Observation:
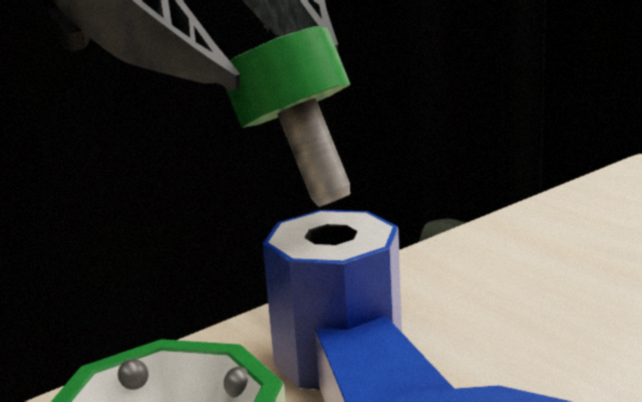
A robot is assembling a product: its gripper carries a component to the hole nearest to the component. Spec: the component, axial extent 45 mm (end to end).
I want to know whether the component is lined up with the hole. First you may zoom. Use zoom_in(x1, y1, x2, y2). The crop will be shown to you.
zoom_in(210, 50, 470, 310)
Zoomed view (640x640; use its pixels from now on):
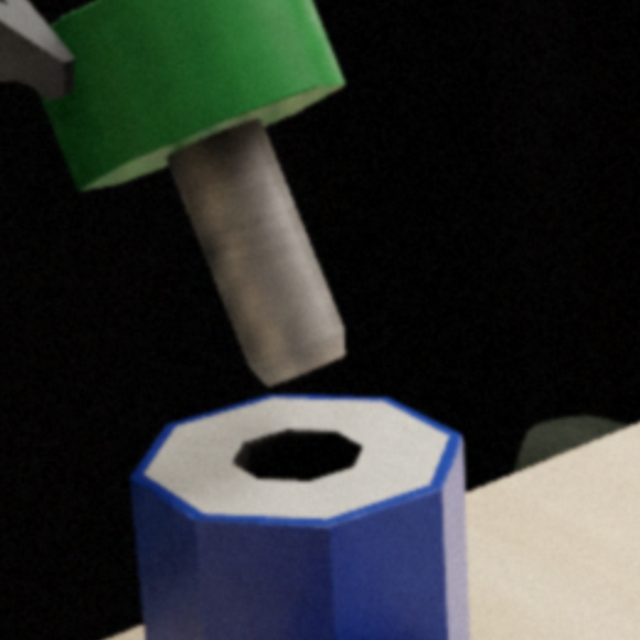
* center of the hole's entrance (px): (297, 454)
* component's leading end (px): (306, 371)
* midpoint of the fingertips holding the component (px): (193, 99)
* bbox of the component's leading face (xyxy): [263, 353, 349, 388]
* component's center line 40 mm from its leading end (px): (172, 37)
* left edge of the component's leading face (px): (263, 388)
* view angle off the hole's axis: 66°
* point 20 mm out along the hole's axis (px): (287, 289)
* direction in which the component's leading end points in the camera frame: [0.37, 0.93, 0.03]
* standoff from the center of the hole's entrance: 1.08 cm
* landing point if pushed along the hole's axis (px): (311, 459)
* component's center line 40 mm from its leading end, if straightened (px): (284, 18)
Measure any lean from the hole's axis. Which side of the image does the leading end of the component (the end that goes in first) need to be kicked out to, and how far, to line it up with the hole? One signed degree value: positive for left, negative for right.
18°
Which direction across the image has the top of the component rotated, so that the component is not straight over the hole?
Left
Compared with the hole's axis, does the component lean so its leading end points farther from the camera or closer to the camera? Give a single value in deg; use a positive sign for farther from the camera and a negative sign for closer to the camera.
-19
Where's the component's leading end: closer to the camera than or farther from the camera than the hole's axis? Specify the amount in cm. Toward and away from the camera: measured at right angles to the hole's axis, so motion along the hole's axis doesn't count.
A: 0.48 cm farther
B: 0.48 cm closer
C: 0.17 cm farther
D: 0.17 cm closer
D
